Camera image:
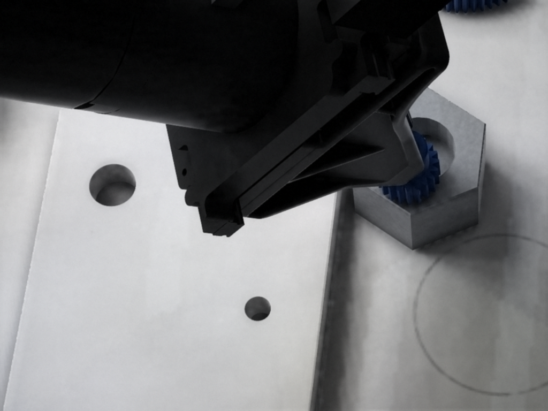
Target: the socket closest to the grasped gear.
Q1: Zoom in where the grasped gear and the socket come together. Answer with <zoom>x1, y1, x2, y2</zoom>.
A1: <zoom>300, 50, 510, 260</zoom>
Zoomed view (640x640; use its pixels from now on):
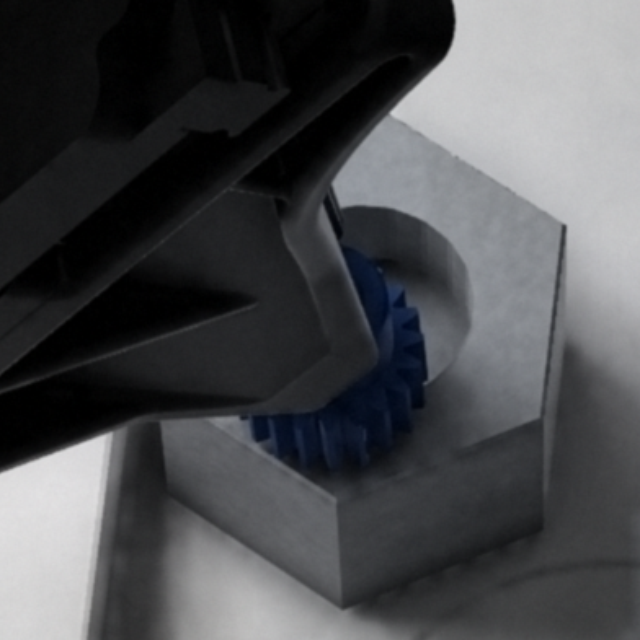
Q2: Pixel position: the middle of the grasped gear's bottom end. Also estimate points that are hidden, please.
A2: (330, 384)
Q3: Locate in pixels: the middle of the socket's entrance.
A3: (361, 303)
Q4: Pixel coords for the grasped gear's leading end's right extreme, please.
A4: (428, 377)
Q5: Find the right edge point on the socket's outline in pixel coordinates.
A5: (473, 297)
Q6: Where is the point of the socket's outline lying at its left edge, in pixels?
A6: (250, 309)
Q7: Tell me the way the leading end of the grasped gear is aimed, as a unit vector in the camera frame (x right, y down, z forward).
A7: [0.11, 0.42, 0.90]
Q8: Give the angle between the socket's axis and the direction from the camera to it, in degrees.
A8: 28°
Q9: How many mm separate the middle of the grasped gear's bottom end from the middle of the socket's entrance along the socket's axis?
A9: 2 mm
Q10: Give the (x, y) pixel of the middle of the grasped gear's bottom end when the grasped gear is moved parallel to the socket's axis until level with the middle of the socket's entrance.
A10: (331, 391)
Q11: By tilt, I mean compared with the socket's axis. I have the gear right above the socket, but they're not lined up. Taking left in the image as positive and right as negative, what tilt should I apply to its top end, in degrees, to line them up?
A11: -2°
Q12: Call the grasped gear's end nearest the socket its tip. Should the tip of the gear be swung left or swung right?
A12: It should be swung left.
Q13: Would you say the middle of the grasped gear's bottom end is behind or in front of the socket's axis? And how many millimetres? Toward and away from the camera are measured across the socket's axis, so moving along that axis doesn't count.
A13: in front, 11 mm
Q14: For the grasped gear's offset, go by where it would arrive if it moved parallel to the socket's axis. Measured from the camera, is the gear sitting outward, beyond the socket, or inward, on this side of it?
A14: Inward
